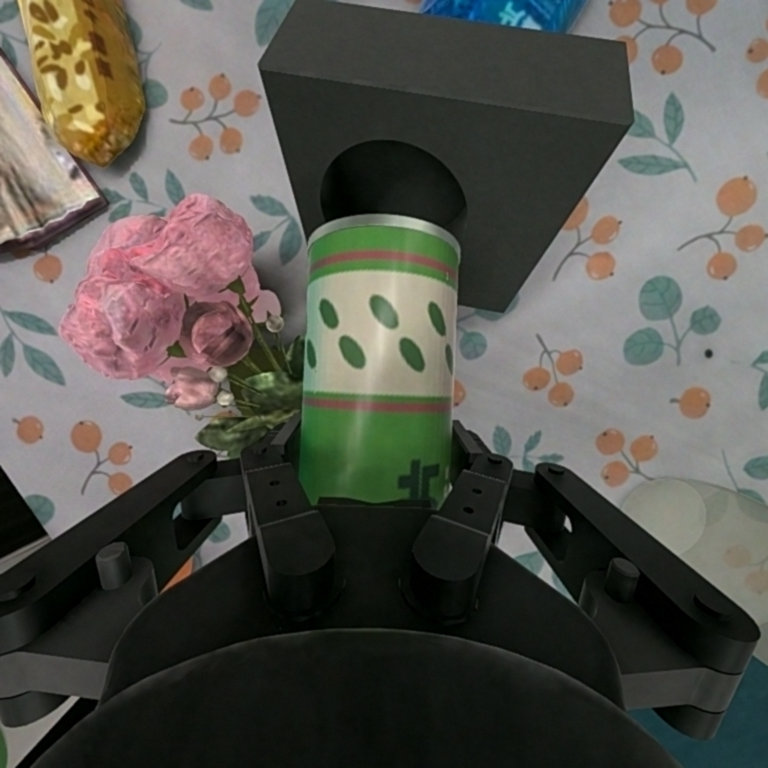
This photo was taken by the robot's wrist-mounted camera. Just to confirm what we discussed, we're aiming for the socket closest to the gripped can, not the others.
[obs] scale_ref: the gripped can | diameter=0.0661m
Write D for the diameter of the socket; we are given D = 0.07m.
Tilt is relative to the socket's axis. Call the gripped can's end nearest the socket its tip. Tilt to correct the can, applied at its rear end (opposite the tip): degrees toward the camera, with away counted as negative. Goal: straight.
18°
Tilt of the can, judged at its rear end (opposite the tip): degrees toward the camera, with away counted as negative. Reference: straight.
-18°
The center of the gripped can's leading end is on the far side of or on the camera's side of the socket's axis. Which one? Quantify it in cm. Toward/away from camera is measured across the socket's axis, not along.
camera's side, 0.2 cm
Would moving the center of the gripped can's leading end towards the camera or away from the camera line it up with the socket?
away
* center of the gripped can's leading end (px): [384, 254]
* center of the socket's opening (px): [392, 219]
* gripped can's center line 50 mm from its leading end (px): [379, 366]
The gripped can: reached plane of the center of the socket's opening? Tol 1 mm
no
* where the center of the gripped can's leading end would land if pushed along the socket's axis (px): [394, 216]
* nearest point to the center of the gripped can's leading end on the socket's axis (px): [382, 257]
